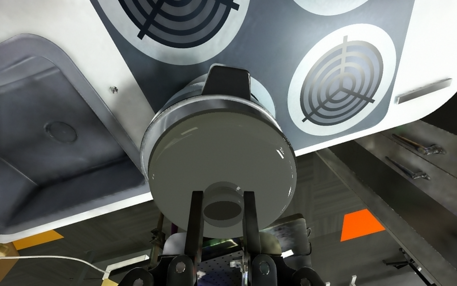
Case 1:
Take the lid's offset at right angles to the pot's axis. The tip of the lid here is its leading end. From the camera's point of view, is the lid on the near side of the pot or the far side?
The far side.

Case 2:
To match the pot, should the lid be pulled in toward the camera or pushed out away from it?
Pulled in

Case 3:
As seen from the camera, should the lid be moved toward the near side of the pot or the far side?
near

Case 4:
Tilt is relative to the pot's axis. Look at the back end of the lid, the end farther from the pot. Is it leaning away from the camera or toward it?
Toward it

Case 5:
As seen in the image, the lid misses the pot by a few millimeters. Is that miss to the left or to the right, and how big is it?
To the right, 4.6 mm

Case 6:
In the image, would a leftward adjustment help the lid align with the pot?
Yes

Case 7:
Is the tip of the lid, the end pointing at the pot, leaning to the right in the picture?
Yes
